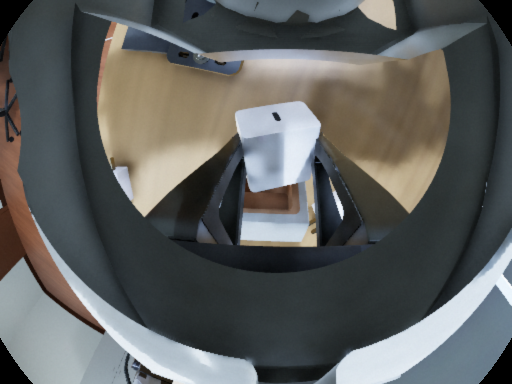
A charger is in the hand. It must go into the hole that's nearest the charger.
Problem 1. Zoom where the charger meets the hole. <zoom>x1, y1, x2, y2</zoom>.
<zoom>180, 90, 360, 270</zoom>
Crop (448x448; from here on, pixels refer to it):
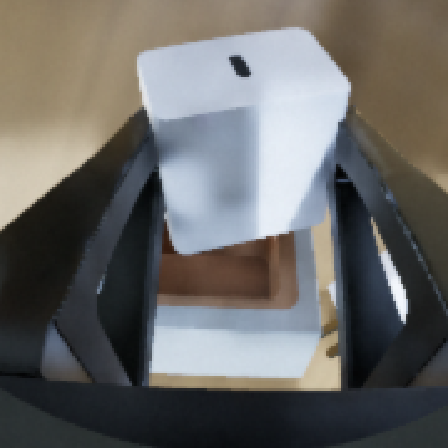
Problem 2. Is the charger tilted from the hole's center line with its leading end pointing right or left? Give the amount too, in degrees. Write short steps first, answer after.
Leading end at x=239, y=239
50 mm back along its center line: x=240, y=98
If it were straight, that would be at x=252, y=99
The difference has a component of 12.4 px left
At about 4.66 px/mm, that's 12.4 / 4.66 = 2.7 mm
Its back end leans asin(2.7 / 50) = 3° that way, so its leading end points right
Final answer: 3 deg right
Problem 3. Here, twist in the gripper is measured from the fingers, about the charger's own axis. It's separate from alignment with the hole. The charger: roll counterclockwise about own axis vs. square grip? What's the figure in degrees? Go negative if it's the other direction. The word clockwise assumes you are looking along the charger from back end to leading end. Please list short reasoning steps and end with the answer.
Across its leading end, its midline runs from x=215, y=244 to x=262, y=234
Square in the fingers, that would run from x=214, y=239 to x=264, y=239
So it's rolled about 17° counterclockwise
Final answer: 17
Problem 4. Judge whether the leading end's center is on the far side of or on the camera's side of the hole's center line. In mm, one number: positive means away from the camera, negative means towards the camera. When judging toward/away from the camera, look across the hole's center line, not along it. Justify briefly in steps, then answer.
Leading end at x=239, y=239, hole at x=205, y=253
Gap along the axis ≈ 3.3 mm
Pushed straight in, it lands at x=238, y=246
Its miss has a component of 8.7 px away from the camera
Scale that way ≈ 2.78 px/mm
Offset = 8.7 / 2.78 = 3.1 mm
Final answer: 3.1
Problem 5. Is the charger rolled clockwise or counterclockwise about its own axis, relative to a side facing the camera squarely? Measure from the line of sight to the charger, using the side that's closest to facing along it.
counterclockwise
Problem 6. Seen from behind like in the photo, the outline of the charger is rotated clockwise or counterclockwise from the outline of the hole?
counterclockwise
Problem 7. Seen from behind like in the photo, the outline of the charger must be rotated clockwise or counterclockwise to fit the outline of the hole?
clockwise
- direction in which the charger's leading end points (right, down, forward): [0.07, 0.58, 0.81]
